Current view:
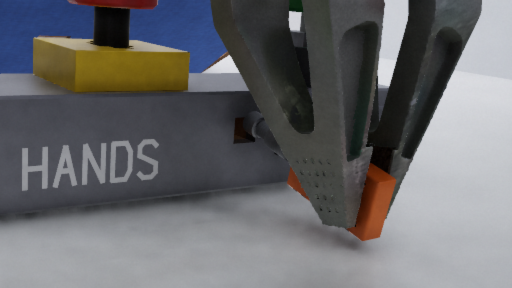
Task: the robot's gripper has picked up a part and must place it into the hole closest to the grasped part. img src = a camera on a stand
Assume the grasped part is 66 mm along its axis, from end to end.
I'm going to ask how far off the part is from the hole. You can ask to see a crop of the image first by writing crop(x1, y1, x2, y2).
crop(200, 60, 300, 160)
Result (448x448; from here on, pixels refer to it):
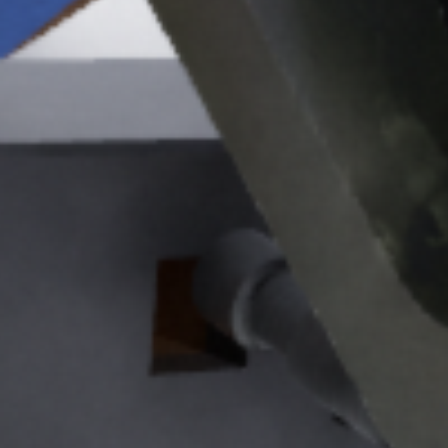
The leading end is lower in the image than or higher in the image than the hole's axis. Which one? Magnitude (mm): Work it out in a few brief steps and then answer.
Leading end at (229, 273), hole at (202, 314)
Gap along the axis ≈ 3.7 mm
Pushed straight in, it lands at (202, 263)
Its miss has a component of 47.5 px toward the top of the picture
Scale that way ≈ 12.58 px/mm
Offset = 47.5 / 12.58 = 3.8 mm
Answer: 3.8 mm higher
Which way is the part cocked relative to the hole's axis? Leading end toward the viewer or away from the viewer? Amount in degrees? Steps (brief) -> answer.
If it were straight, the part would be seen about 37° from end-on
It's seen about 43° from end-on
Its tail end leans 43 - 37 = 6° away from the viewer, so its leading end points toward the viewer
Answer: 6 degrees toward
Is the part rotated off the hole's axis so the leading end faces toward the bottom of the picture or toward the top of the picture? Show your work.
Leading end at (229, 273)
10 mm back along its center line: (302, 324)
If it were straight, that would be at (304, 299)
The difference has a component of 24.2 px toward the bottom of the picture
At about 13.15 px/mm, that's 24.2 / 13.15 = 1.8 mm
Its tail end leans asin(1.8 / 10) = 10° that way, so its leading end points toward the top of the picture
Answer: Up
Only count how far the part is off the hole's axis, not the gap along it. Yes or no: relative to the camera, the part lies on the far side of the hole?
No
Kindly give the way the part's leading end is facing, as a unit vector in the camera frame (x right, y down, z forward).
[-0.56, -0.41, 0.72]
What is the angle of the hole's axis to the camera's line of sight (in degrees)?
37
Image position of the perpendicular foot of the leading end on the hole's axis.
(229, 324)
